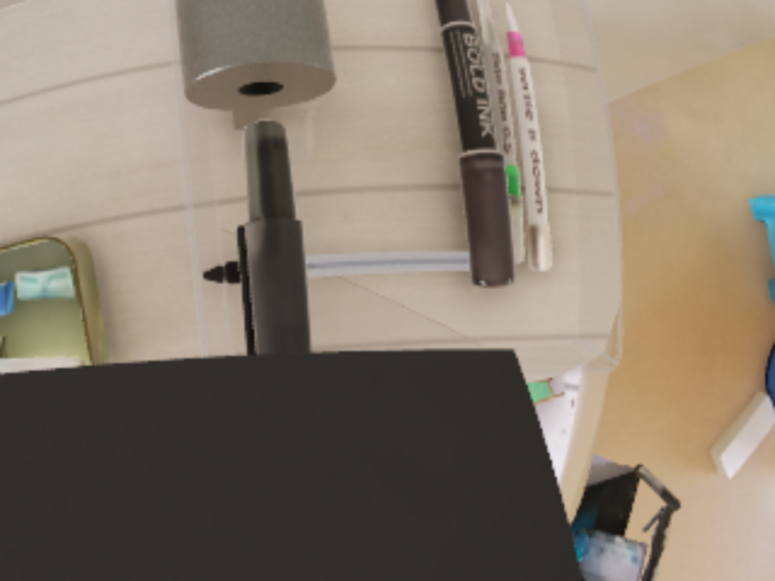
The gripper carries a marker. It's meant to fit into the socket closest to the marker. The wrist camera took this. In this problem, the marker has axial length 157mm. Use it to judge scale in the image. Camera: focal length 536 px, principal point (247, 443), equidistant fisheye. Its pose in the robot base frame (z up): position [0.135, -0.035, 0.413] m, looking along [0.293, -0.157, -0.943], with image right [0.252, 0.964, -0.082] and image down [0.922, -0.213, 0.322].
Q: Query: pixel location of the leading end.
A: (263, 124)
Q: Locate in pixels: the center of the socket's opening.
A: (260, 89)
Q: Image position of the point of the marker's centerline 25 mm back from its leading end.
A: (270, 201)
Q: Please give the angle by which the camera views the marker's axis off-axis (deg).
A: 68
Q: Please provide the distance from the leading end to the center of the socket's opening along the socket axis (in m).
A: 0.0143
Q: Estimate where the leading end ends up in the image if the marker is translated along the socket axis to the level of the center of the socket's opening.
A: (258, 81)
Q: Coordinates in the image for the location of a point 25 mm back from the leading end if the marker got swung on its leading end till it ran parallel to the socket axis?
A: (272, 202)
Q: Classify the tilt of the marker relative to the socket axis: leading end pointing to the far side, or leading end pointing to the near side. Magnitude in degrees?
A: 6° to the far side
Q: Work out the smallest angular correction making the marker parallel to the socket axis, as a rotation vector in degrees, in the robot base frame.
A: [1, 6, 1]
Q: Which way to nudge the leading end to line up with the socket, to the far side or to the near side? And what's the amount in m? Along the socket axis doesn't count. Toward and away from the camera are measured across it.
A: Unclear from this view: somewhere between 0.0000 m and 0.0110 m to the far side. A closer look or another angle would help.
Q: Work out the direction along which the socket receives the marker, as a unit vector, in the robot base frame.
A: [-0.99, 0.15, 0.00]
